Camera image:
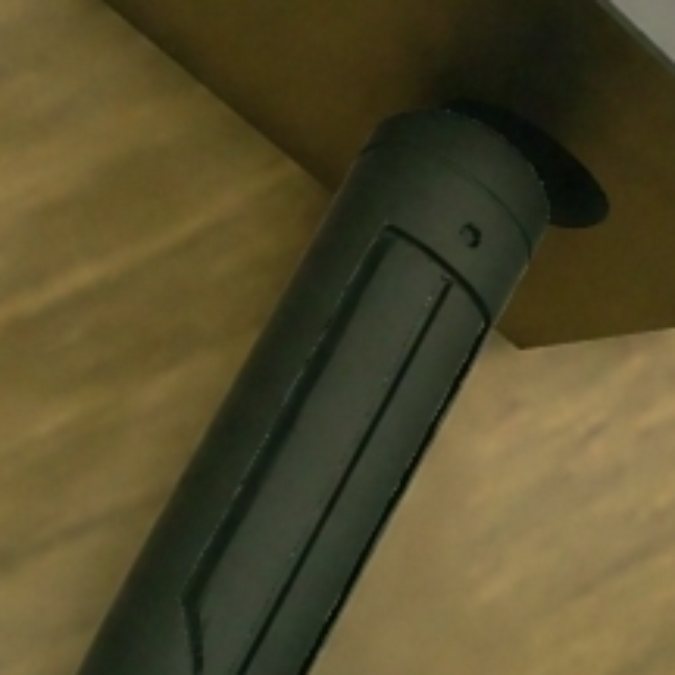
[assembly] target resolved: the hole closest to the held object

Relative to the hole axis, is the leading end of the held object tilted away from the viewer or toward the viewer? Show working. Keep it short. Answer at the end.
Leading end at (470, 161)
30 mm back along its center line: (328, 419)
If it were straight, that would be at (325, 434)
The difference has a component of 12.2 px toward the viewer
At about 4.04 px/mm, that's 12.2 / 4.04 = 3.0 mm
Its rear end leans asin(3.0 / 30) = 6° that way, so its leading end points away from the viewer
Answer: Away
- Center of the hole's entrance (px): (519, 165)
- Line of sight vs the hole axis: 62 deg
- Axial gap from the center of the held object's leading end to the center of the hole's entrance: 2.0 mm
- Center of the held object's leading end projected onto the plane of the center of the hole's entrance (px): (480, 143)
